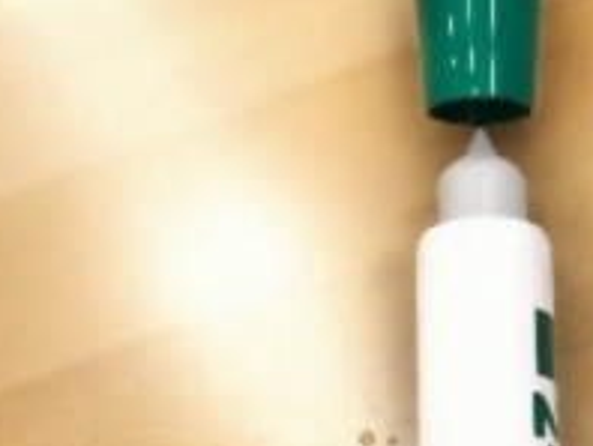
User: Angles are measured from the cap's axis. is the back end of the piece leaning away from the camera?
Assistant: no
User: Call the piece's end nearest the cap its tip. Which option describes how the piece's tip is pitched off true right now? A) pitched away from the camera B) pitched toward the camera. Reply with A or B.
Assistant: A
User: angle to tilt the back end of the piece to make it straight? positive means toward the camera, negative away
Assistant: -9°
